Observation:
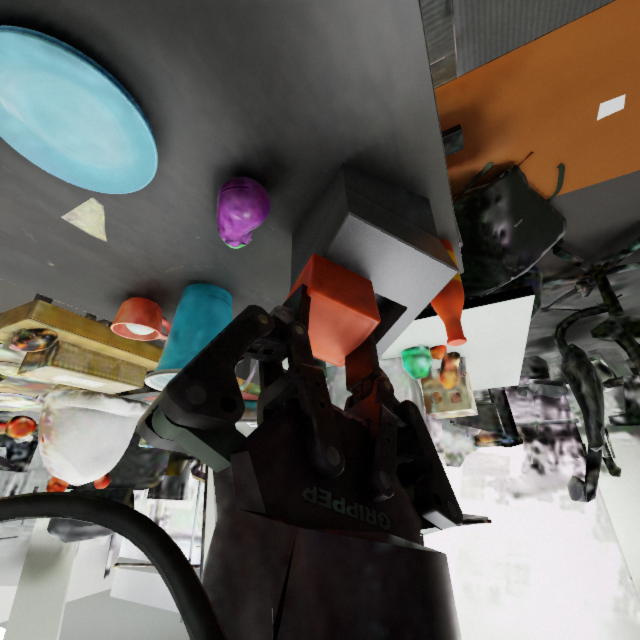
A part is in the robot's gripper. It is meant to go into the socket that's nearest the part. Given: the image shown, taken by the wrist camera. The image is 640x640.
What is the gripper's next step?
Shift the part 25.6 mm right and 28.6 mm to the far side. Then push it straight in.
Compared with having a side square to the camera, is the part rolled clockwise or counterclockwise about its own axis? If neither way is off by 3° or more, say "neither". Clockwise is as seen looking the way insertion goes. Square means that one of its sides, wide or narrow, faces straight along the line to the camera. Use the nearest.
Clockwise
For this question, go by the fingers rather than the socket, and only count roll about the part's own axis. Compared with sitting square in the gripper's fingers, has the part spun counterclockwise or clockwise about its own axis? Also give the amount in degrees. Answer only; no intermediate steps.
Counterclockwise, 12°
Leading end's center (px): (327, 291)
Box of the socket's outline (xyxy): [323, 282, 408, 347]
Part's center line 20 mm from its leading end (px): (327, 307)
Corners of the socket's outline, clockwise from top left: (353, 282), (408, 307), (373, 347), (323, 327)
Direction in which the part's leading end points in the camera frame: [0.02, -0.63, 0.78]
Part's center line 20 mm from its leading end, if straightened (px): (327, 307)
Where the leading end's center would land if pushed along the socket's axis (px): (327, 290)
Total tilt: 1°
